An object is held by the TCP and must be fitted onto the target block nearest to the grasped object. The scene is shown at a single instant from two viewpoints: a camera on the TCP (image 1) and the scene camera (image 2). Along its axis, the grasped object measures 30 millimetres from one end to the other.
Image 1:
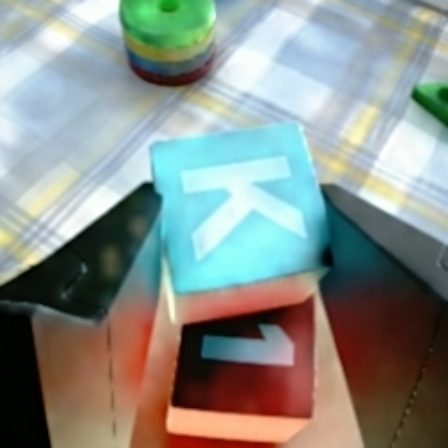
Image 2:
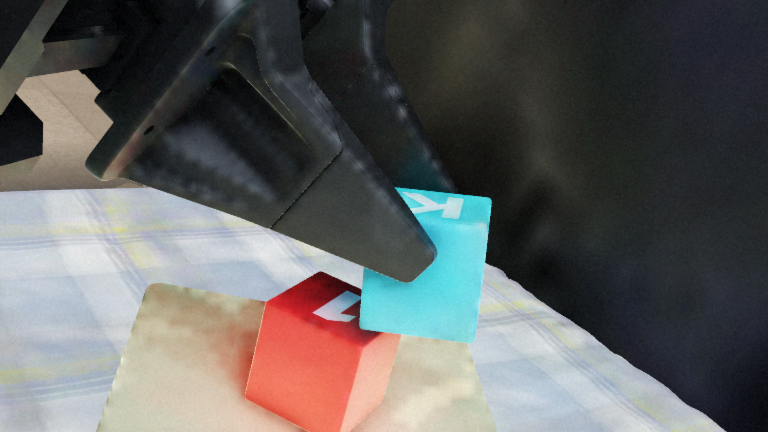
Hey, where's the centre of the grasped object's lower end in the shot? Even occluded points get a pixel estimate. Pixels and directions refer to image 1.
(227, 252)
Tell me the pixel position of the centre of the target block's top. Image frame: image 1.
(248, 349)
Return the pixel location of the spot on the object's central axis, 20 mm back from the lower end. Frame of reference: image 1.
(236, 221)
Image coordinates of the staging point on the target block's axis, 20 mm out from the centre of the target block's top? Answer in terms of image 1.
(262, 315)
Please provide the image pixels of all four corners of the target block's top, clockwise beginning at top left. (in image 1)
(185, 280), (317, 292), (315, 419), (168, 408)
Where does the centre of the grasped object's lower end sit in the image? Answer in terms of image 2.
(422, 315)
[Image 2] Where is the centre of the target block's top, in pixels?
(339, 305)
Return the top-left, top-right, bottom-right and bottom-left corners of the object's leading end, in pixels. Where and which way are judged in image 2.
(377, 289), (480, 302), (474, 345), (358, 330)
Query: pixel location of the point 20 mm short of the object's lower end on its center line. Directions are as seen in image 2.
(429, 244)
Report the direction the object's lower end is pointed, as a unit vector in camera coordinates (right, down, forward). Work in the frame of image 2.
[-0.07, 0.95, 0.29]
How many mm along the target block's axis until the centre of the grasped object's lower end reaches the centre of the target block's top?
4 mm
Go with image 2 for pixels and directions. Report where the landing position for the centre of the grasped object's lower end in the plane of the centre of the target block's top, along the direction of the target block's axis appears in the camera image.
(418, 328)
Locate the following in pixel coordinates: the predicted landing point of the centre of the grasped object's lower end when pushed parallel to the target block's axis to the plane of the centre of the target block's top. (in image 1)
(225, 260)
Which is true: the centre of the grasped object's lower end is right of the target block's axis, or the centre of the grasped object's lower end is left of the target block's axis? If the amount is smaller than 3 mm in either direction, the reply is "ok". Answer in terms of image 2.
right
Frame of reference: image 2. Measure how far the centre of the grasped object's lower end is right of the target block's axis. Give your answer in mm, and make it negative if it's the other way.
22
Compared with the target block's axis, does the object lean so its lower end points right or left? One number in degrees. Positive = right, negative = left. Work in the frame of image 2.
10
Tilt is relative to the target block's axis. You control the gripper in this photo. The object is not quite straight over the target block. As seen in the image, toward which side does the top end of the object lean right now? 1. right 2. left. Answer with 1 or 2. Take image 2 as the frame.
2
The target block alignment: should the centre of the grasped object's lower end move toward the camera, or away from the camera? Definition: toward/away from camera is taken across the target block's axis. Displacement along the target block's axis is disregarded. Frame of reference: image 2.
away
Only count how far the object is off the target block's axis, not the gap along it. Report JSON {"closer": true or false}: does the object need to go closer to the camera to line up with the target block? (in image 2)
{"closer": false}
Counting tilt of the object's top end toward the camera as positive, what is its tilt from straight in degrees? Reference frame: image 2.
-3°
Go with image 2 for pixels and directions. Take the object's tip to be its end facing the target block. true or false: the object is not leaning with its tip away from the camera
true
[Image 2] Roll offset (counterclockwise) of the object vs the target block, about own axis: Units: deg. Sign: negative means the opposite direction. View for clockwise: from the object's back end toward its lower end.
16
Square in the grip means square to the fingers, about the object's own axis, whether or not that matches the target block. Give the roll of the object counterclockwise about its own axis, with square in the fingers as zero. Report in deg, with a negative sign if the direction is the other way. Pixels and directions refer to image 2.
10
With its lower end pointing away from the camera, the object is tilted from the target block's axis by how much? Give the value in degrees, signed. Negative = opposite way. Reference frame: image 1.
11
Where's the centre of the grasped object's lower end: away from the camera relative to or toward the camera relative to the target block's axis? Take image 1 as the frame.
away
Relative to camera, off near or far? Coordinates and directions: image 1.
Far
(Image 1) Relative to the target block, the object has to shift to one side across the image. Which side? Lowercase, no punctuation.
right
